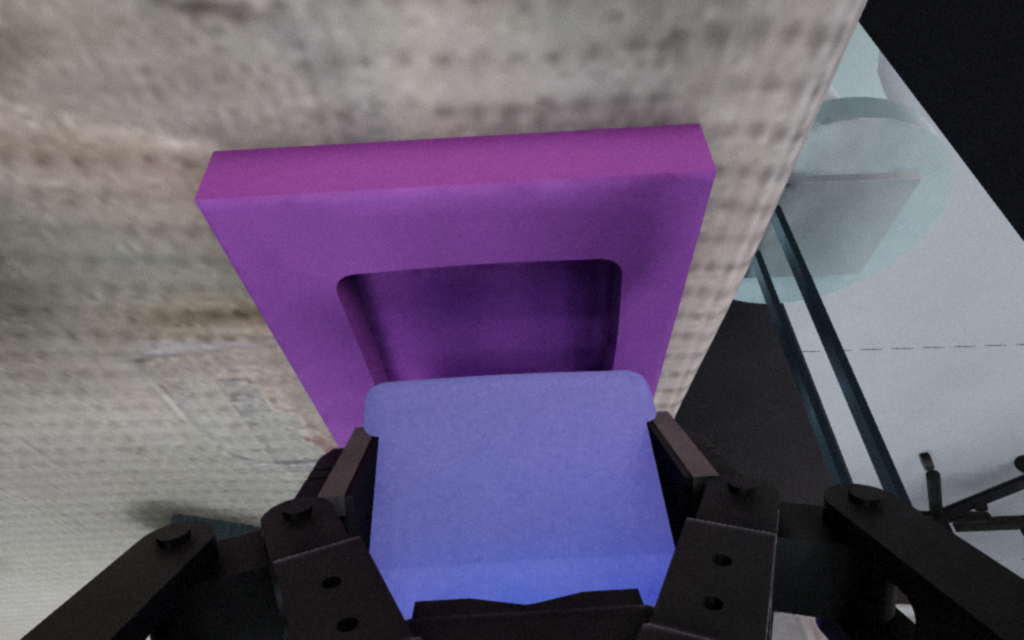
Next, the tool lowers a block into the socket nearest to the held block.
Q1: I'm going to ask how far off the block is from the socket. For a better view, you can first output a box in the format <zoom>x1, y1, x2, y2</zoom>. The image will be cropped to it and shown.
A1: <zoom>280, 80, 780, 580</zoom>
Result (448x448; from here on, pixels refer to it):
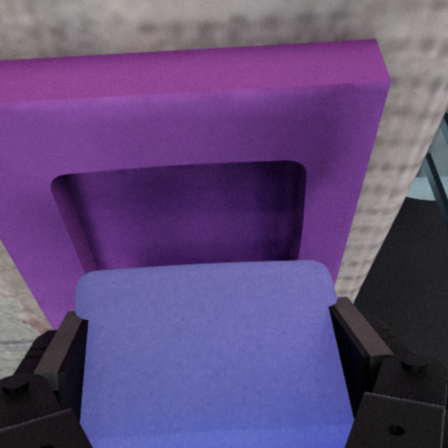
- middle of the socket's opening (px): (188, 241)
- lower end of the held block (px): (206, 318)
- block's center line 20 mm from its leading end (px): (209, 379)
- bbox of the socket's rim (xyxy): [43, 157, 314, 302]
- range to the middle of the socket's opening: 17.9 cm
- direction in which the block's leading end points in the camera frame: [-0.05, -0.79, 0.61]
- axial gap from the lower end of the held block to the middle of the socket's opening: 20 mm
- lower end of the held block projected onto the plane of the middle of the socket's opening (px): (204, 266)
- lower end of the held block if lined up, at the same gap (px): (189, 295)

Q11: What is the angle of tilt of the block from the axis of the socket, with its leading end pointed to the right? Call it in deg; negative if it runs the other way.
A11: -1

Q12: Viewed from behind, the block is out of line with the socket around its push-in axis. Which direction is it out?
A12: Clockwise

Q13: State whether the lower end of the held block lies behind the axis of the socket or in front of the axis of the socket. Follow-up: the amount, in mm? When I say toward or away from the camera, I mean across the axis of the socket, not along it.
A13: 15 mm behind

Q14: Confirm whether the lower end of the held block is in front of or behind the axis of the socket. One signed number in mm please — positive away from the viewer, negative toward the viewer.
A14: 15
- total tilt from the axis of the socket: 1°
